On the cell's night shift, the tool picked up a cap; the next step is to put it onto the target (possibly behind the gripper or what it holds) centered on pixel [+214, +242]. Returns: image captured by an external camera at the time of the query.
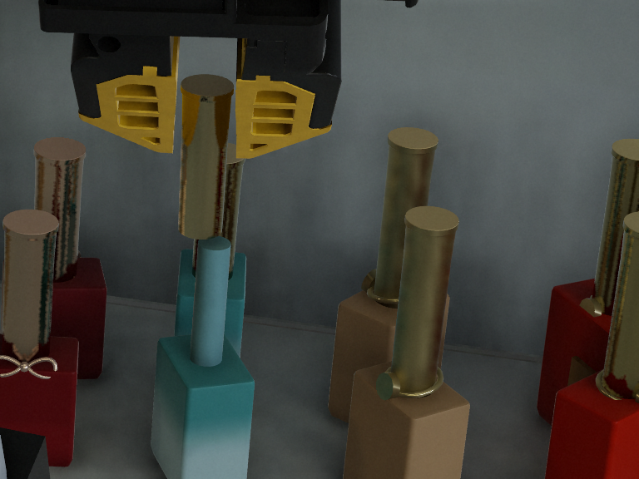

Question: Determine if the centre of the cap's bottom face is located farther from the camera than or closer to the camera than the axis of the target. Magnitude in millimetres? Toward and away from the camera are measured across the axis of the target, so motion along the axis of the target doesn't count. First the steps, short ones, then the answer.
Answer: Bottom at [200, 229], target at [214, 242]
Gap along the axis ≈ 1.8 mm
Pushed straight on, it lands at [199, 235]
Its miss has a component of 6.7 px farther from the camera
Scale that way ≈ 1.59 px/mm
Offset = 6.7 / 1.59 = 4.2 mm
Answer: farther, 4.2 mm
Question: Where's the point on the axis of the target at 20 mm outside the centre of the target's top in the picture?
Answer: [219, 179]
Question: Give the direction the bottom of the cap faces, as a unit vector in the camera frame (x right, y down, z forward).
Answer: [-0.07, 0.89, 0.46]
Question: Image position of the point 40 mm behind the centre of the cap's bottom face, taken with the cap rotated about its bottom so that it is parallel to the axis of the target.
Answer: [209, 100]
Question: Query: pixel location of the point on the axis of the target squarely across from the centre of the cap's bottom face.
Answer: [215, 237]
